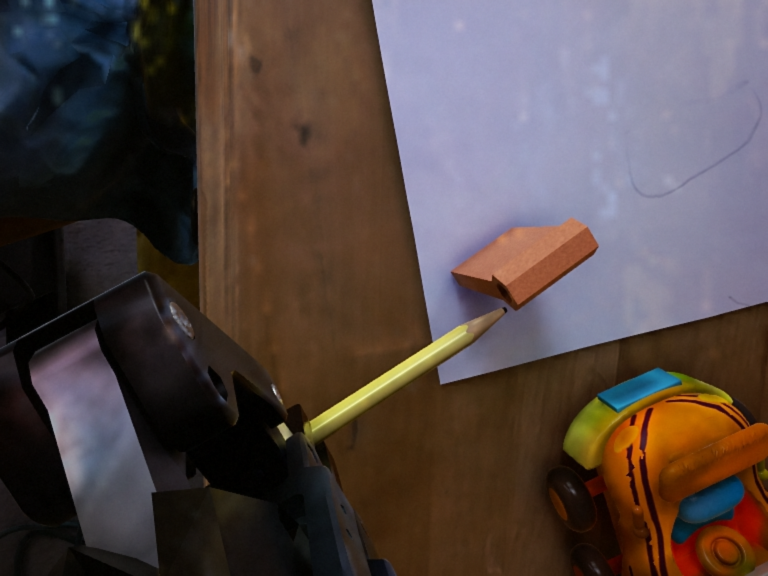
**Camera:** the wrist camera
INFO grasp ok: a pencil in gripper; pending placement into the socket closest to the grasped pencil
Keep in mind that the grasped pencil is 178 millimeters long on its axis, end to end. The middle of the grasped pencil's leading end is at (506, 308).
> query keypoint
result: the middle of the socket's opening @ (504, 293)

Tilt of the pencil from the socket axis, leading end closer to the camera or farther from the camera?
farther
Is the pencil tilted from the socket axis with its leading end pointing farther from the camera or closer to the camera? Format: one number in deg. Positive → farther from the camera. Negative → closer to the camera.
7
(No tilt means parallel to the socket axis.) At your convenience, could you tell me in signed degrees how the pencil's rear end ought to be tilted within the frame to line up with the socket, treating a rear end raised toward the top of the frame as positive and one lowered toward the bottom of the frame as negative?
-3°
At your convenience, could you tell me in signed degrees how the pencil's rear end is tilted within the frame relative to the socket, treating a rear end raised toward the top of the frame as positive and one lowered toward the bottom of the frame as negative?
+3°
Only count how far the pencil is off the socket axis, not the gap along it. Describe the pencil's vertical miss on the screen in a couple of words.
Too far down
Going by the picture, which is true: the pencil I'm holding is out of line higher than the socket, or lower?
lower
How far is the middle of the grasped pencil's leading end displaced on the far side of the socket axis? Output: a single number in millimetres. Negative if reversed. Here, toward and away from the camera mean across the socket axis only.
3
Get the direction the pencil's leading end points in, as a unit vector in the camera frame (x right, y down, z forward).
[0.84, -0.51, 0.19]
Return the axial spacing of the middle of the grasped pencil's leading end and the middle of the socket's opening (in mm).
2 mm
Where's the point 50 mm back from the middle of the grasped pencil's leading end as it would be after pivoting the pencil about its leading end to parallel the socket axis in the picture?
(386, 396)
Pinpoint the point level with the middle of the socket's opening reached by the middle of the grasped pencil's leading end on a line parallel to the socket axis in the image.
(511, 305)
